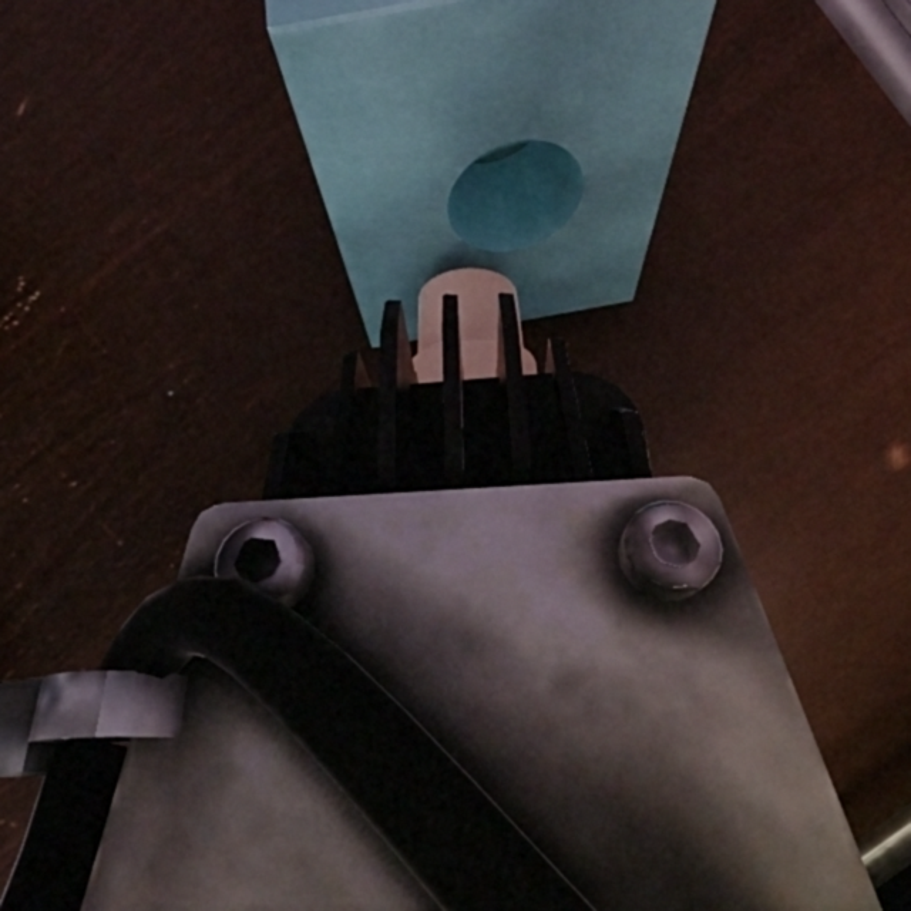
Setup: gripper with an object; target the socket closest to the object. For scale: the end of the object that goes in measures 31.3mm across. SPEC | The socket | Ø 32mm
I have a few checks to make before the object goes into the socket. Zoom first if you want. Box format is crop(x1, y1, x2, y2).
crop(310, 50, 640, 380)
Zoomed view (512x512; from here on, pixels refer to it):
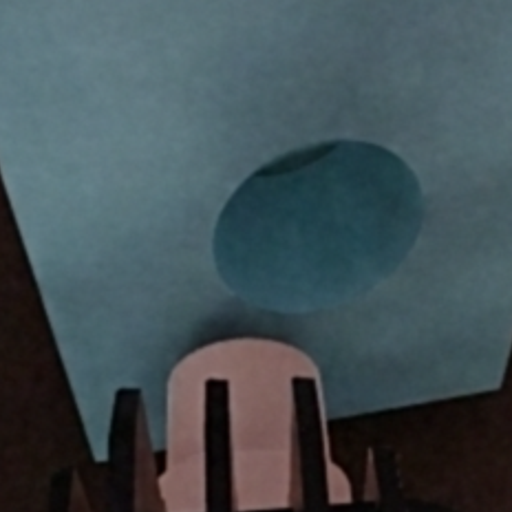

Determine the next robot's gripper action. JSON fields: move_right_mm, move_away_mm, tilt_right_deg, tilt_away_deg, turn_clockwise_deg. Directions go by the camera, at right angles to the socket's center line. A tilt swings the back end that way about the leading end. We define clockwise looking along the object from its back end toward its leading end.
{"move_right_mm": 16.6, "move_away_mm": -16.5, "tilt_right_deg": 9, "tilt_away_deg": -6, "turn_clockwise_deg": 0}

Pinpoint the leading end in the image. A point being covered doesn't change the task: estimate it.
(243, 379)

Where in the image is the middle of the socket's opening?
(318, 234)

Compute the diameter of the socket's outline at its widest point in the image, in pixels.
220 px

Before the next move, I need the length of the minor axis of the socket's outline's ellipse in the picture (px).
161 px

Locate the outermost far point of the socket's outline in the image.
(331, 307)

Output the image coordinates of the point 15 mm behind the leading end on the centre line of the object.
(248, 462)

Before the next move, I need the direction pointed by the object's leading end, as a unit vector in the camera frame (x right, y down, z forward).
[-0.04, -0.95, 0.31]

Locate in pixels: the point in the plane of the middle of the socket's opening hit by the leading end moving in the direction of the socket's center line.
(234, 337)

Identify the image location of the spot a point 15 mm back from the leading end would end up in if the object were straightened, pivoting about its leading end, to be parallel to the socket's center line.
(260, 454)
